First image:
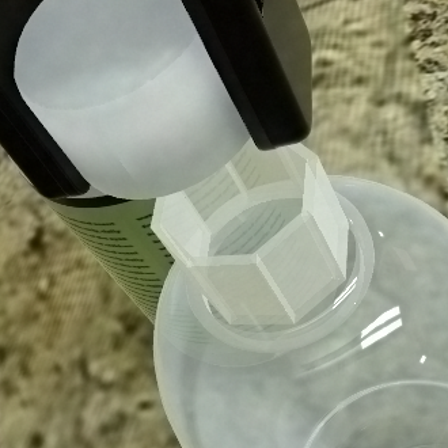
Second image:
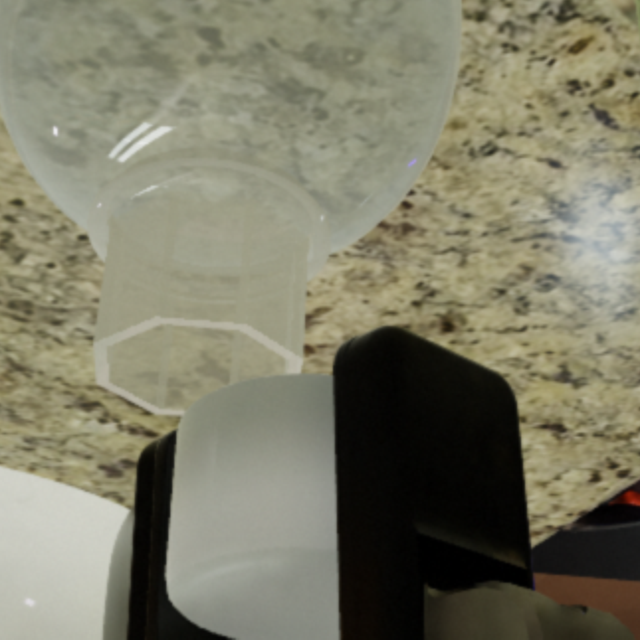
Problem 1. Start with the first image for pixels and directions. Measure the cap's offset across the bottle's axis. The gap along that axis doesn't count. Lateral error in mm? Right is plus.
-1.9 mm
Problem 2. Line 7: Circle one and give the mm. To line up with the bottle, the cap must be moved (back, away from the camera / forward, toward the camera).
Forward, toward the camera, 12.9 mm
